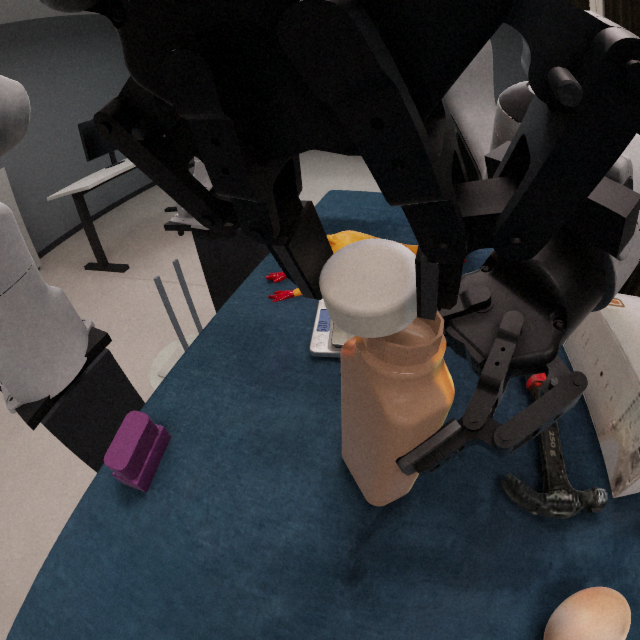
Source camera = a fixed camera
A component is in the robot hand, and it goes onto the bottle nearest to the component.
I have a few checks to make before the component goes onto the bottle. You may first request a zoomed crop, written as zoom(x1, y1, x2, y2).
zoom(230, 150, 500, 420)
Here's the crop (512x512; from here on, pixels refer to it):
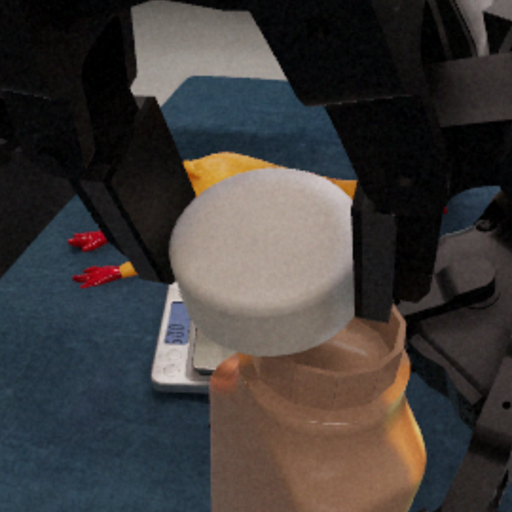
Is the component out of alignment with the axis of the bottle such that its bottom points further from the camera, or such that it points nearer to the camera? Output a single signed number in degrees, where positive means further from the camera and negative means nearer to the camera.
14
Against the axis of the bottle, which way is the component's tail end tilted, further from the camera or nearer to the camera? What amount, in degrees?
Nearer, 14 degrees
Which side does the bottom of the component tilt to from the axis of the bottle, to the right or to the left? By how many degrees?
Right, 6 degrees
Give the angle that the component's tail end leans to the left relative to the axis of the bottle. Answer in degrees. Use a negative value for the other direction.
6
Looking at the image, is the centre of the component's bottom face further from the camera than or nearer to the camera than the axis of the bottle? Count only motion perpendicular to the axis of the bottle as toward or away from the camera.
Further
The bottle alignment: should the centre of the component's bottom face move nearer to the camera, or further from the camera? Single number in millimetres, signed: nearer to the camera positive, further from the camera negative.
2
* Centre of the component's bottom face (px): [273, 279]
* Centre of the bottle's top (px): [329, 320]
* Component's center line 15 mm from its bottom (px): [266, 231]
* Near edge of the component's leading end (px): [265, 358]
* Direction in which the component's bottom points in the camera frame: [0.22, 0.59, 0.78]
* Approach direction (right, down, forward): [0.06, 0.76, 0.64]
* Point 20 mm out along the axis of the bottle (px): [339, 244]
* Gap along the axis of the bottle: 8 mm
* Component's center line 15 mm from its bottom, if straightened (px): [275, 220]
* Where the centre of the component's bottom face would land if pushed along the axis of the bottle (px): [271, 308]
